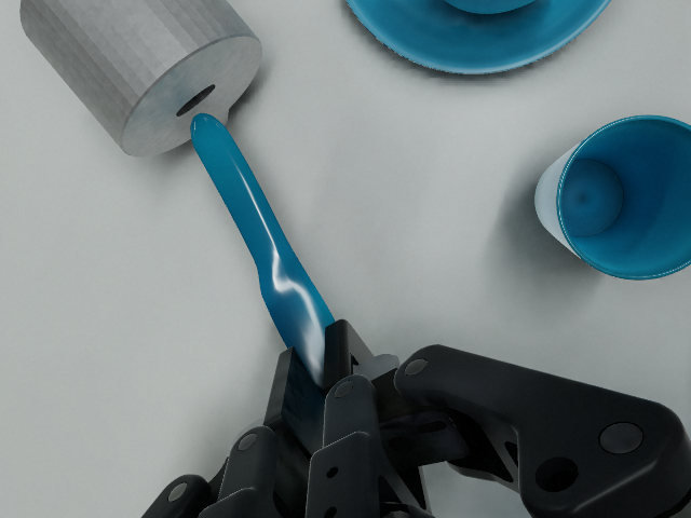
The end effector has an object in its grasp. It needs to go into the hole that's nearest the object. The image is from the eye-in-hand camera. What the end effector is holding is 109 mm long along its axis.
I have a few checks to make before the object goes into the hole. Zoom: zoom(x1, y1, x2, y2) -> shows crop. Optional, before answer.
zoom(120, 40, 310, 230)
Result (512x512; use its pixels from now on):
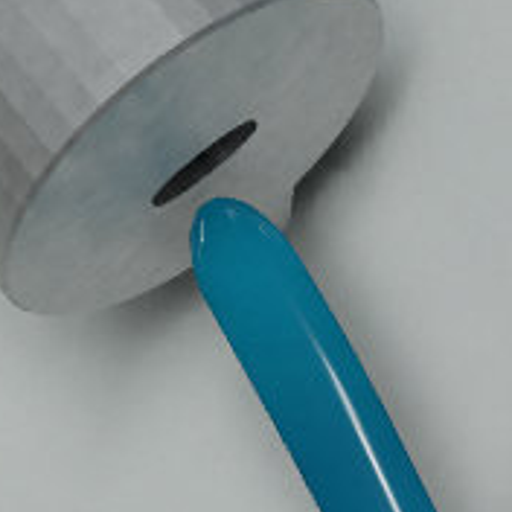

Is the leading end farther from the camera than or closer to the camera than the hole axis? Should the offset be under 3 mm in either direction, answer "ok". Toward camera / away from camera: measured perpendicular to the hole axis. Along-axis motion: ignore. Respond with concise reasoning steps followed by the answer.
Leading end at (211, 203), hole at (205, 163)
Gap along the axis ≈ 2.3 mm
Pushed straight in, it lands at (198, 187)
Its miss has a component of 14.4 px farther from the camera
Scale that way ≈ 3.35 px/mm
Offset = 14.4 / 3.35 = 4.3 mm
So: farther

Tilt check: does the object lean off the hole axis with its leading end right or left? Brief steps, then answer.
Leading end at (211, 203)
30 mm back along its center line: (335, 434)
If it were straight, that would be at (380, 405)
The difference has a component of 53.6 px left
At about 8.8 px/mm, that's 53.6 / 8.8 = 6.1 mm
Its back end leans asin(6.1 / 30) = 12° that way, so its leading end points right
So: right

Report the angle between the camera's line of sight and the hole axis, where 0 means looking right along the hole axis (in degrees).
69

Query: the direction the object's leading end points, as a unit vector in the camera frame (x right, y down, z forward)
[-0.47, -0.88, 0.01]
